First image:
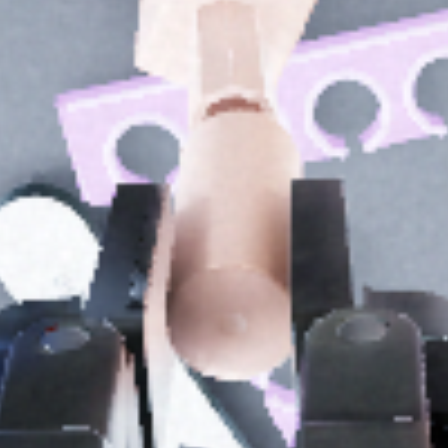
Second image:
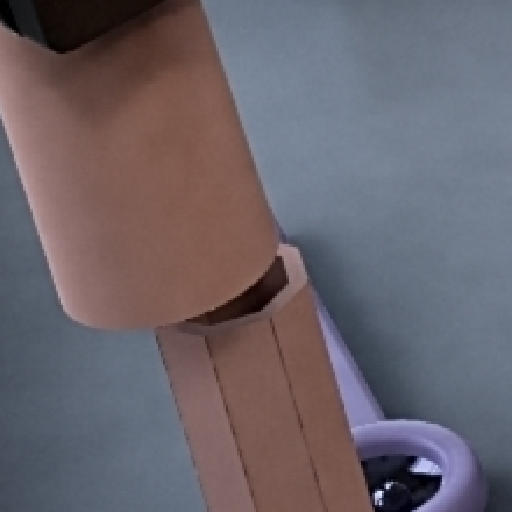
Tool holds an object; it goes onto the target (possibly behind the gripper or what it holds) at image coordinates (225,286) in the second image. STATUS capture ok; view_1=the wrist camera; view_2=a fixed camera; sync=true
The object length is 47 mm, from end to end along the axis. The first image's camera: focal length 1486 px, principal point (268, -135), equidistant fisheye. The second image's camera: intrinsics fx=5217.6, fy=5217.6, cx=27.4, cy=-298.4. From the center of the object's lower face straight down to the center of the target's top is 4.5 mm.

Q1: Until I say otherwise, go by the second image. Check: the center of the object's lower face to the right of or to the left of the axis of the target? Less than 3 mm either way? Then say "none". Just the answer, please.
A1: Left
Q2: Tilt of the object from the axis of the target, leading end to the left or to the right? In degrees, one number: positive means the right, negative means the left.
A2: 1
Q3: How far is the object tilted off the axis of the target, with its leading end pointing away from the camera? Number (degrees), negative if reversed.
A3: -3
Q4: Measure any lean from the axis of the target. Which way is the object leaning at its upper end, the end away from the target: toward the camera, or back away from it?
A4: Back away from it
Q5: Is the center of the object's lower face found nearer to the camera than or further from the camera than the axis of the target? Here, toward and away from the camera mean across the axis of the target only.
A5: Nearer
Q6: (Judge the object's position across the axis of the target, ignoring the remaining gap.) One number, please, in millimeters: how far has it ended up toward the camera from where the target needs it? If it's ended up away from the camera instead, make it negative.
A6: +2.3 mm
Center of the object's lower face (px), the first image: (240, 165)
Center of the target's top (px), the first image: (234, 127)
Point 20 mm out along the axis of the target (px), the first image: (239, 183)
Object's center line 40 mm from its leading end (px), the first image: (233, 297)
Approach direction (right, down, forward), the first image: [-0.06, -0.22, 0.97]
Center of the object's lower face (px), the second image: (169, 267)
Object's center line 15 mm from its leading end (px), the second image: (116, 104)
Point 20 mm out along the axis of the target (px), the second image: (163, 75)
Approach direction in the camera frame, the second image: [0.26, 0.87, 0.42]
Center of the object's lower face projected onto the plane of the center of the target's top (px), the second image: (183, 314)
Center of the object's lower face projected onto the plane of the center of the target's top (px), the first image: (239, 153)
